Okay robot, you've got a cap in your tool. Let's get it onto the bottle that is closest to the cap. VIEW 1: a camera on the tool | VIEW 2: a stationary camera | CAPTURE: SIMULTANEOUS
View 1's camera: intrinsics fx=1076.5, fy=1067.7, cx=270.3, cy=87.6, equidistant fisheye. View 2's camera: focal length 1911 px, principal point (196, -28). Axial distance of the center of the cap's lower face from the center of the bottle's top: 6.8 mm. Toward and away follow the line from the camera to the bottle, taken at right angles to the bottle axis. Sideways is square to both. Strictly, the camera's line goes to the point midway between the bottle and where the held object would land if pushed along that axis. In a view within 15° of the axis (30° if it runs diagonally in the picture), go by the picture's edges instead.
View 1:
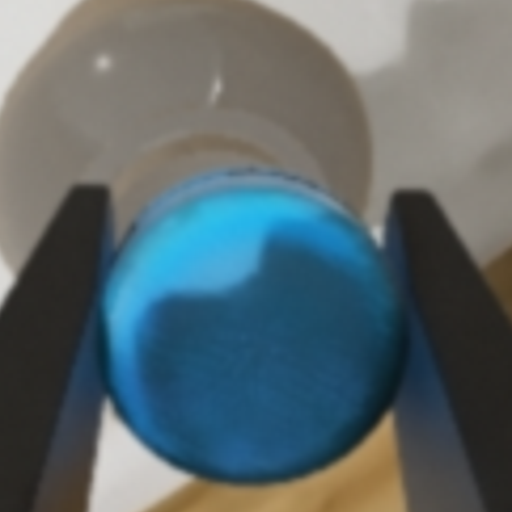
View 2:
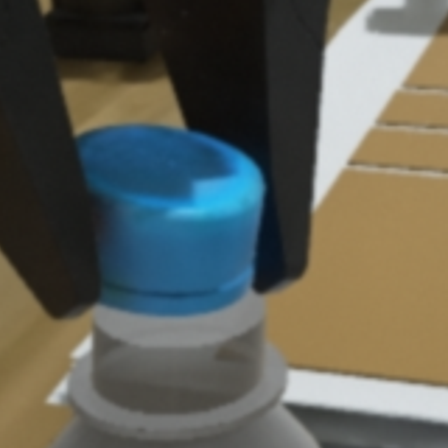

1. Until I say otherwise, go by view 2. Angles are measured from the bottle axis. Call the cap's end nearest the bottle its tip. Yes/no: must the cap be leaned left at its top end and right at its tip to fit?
yes
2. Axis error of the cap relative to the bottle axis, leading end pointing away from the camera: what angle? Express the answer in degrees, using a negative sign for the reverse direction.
3.4
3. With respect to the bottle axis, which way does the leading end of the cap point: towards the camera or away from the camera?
Away
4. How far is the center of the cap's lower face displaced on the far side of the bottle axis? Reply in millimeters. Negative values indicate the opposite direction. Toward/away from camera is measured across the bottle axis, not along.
1.7
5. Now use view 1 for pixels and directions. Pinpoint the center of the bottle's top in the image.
(211, 259)
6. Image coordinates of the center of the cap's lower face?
(248, 308)
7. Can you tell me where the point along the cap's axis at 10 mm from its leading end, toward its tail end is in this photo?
(253, 331)
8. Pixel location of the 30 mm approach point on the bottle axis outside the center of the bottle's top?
(260, 364)
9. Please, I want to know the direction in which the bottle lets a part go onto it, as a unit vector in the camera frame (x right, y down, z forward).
[-0.20, -0.17, 0.97]
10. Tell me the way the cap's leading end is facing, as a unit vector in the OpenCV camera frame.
[-0.07, -0.03, 1.00]
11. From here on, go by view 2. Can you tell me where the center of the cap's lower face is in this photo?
(146, 262)
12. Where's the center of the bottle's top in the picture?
(179, 307)
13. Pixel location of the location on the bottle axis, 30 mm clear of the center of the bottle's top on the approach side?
(170, 119)
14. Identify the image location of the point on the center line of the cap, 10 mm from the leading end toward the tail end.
(155, 202)
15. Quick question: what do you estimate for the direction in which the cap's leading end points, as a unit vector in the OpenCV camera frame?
[-0.14, 0.94, 0.32]
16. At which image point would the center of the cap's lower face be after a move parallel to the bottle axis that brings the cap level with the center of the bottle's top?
(149, 303)
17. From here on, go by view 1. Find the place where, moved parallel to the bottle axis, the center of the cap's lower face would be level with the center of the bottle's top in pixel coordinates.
(238, 287)
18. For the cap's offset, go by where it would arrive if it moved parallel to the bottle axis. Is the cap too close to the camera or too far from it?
Too far
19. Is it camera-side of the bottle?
No.
